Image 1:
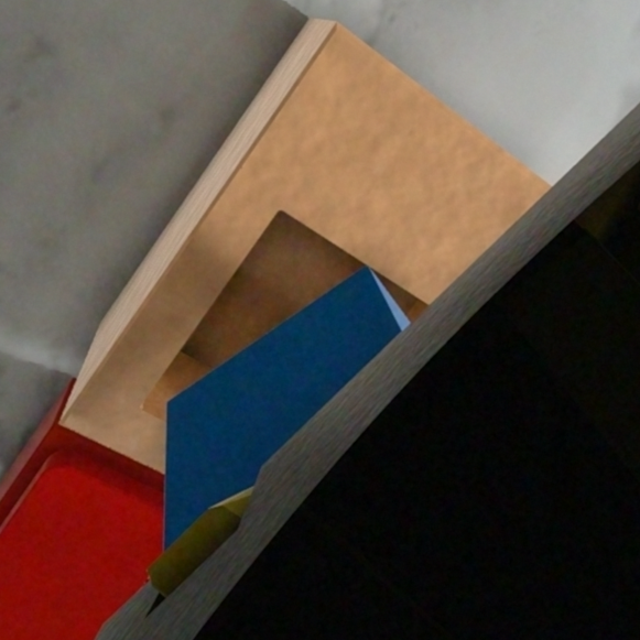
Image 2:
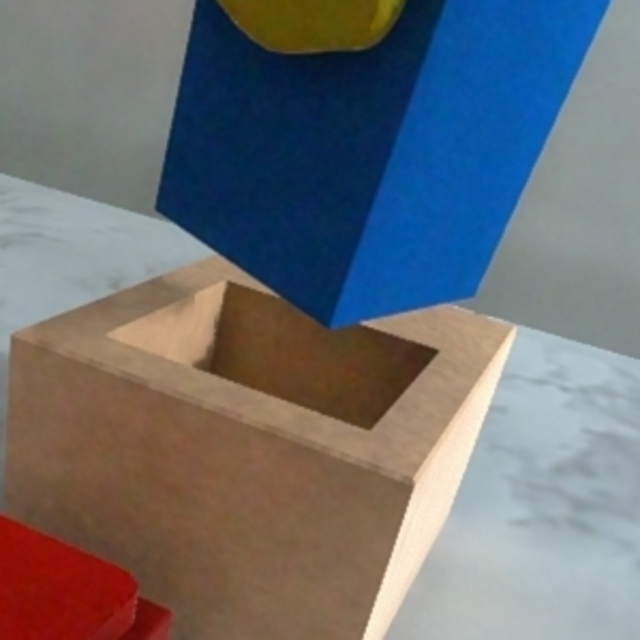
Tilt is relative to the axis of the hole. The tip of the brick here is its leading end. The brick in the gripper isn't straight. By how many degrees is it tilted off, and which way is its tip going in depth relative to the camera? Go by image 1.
7°, tip toward the camera
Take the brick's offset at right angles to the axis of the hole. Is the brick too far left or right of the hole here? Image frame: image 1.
right
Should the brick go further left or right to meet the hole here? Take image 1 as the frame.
left
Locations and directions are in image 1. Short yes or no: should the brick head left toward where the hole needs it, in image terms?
Yes
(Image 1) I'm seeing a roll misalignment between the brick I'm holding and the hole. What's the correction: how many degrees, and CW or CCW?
20° CCW
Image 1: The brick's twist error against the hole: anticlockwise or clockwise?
The twist error is clockwise.
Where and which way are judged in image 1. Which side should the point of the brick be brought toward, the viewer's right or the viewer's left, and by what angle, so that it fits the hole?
The viewer's right, 2°
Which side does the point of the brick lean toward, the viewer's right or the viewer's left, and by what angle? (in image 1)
The viewer's left, 2°
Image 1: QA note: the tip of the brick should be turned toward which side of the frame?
Right
